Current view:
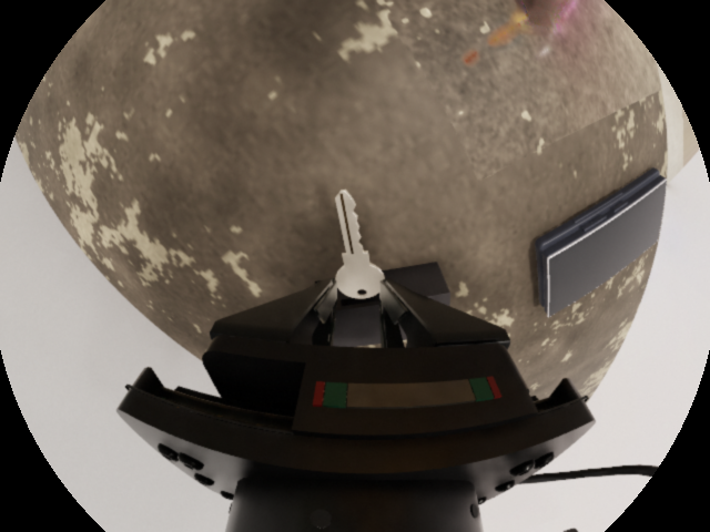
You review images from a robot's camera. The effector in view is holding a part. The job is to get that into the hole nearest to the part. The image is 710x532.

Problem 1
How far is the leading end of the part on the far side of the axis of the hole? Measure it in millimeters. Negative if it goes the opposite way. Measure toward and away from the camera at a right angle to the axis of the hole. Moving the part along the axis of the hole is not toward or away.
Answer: -7
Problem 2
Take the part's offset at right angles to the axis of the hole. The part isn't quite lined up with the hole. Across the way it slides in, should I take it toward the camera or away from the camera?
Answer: away
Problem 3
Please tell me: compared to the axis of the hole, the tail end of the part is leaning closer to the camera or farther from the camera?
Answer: closer
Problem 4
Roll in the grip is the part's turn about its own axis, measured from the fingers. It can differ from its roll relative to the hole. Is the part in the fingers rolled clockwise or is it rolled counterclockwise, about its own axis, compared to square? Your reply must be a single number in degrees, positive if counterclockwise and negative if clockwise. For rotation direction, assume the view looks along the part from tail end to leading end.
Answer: -1
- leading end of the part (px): [363, 297]
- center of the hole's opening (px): [364, 299]
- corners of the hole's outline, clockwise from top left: [340, 299], [388, 292], [388, 299], [340, 306]
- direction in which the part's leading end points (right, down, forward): [0.15, 0.77, 0.62]
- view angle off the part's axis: 44°
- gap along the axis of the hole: 8 mm
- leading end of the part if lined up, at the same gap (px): [361, 289]
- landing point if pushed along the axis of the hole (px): [366, 308]
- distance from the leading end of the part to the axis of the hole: 7 mm
